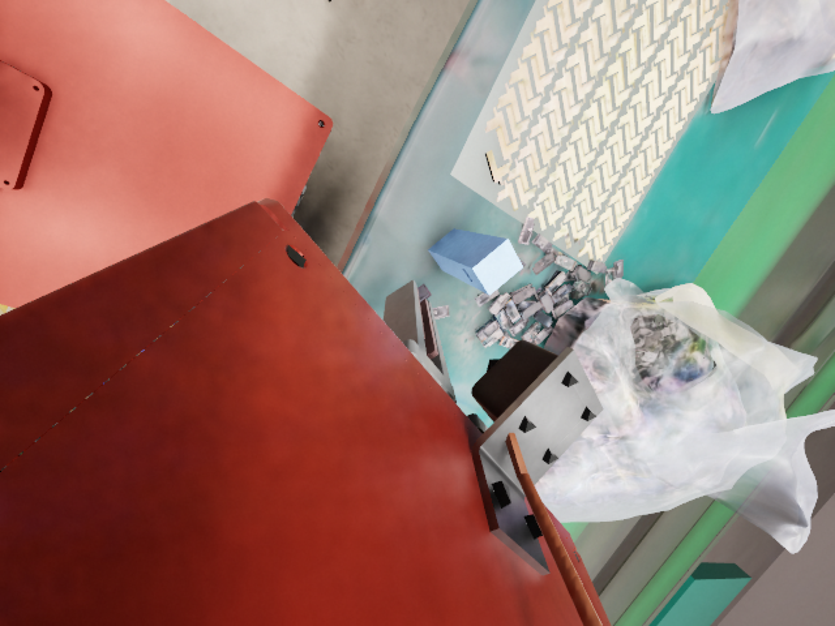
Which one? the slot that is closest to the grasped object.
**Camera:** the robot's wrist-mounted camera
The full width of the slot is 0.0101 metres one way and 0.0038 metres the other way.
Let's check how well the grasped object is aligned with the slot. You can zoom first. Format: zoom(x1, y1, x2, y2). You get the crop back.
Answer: zoom(400, 230, 540, 370)
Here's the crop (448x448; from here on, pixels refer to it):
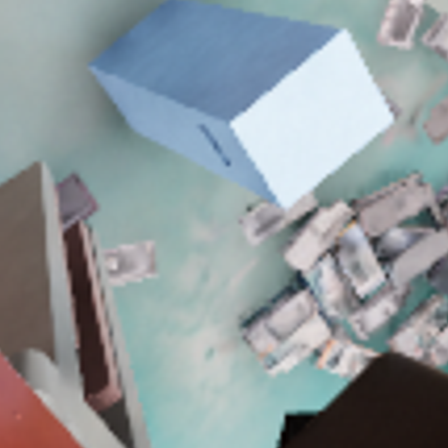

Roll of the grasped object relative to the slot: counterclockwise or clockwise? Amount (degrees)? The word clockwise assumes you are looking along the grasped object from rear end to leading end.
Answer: Can't tell exactly from this view: probably between 36° clockwise and 6° counterclockwise. A closer look or another angle would help.

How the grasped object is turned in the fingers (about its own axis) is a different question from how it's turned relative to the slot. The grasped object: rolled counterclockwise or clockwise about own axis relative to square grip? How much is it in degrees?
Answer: Unclear from this view: somewhere between 23° clockwise and 19° counterclockwise. I'd look again from closer, or from another side.

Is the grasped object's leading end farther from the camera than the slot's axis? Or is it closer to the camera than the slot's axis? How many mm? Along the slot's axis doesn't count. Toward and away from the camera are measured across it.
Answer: Hard to tell from this view: somewhere between 3.0 mm closer and 11.0 mm farther. I'd look again from closer, or from another side.
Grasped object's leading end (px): (88, 189)
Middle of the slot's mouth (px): (214, 144)
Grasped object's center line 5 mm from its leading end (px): (67, 206)
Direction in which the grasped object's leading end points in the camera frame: [0.78, -0.62, 0.00]
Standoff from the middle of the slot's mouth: 23.9 mm
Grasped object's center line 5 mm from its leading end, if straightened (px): (68, 206)
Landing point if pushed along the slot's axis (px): (184, 110)
